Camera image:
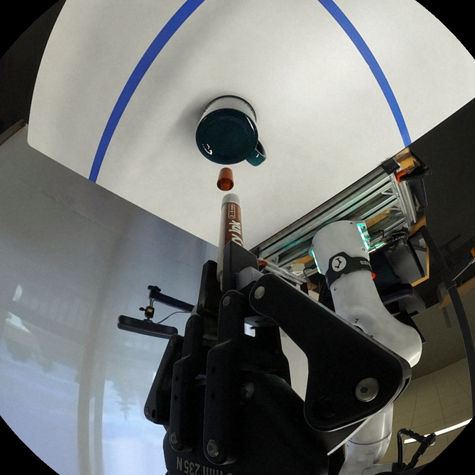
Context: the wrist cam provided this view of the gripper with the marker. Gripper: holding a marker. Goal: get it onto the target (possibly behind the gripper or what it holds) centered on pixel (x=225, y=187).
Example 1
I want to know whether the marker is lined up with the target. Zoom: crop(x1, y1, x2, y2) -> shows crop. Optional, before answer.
crop(190, 160, 290, 260)
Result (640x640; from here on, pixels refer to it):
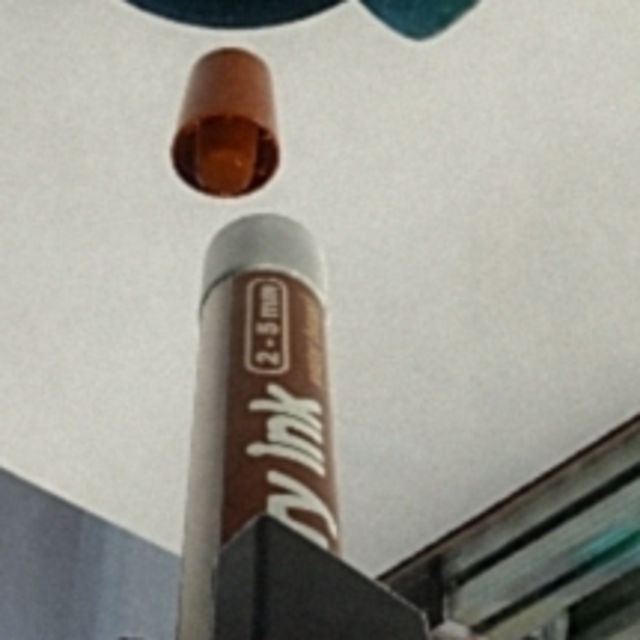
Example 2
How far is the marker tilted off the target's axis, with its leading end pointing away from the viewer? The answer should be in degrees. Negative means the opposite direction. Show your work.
Leading end at [264, 266]
50 mm back along its center line: [262, 472]
If it were straight, that would be at [256, 537]
The difference has a component of 57.4 px toward the viewer
At about 5.21 px/mm, that's 57.4 / 5.21 = 11.0 mm
Its tail end leans asin(11.0 / 50) = 13° that way, so its leading end points away from the viewer
Answer: 13
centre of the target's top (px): [223, 176]
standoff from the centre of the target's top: 22.0 mm
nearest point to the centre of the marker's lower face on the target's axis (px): [217, 266]
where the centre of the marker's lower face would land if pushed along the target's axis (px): [266, 176]
